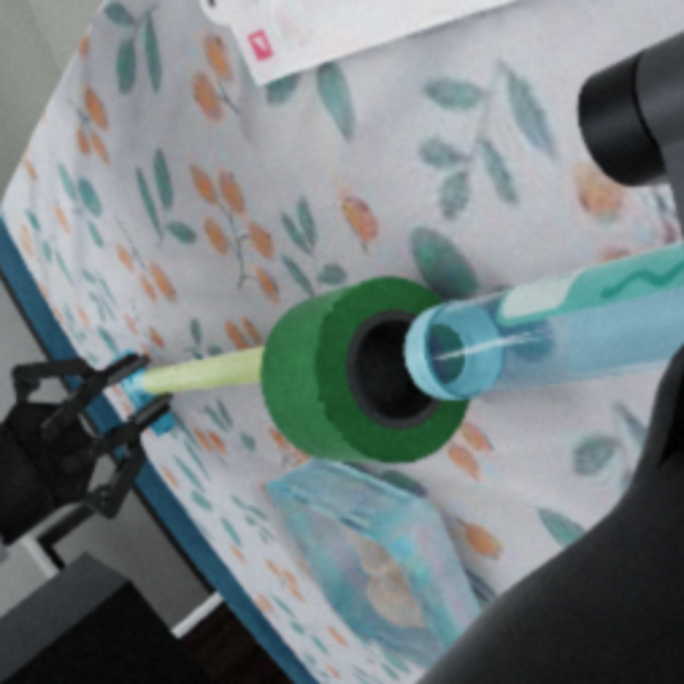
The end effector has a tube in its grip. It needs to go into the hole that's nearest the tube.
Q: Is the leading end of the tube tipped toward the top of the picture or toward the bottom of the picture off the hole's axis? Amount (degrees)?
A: down, 1 deg
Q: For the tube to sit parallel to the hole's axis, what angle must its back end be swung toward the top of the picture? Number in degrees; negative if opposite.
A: -1
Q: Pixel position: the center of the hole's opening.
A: [398, 369]
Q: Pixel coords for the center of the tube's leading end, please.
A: [441, 354]
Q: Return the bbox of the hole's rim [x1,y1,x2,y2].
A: [355, 319, 439, 419]
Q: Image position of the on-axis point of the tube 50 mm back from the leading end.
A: [541, 334]
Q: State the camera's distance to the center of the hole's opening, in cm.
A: 30.7 cm
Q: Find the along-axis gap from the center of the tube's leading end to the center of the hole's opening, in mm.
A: 28.1 mm
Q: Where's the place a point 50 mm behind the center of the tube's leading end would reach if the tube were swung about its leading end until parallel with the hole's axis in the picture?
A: [542, 336]
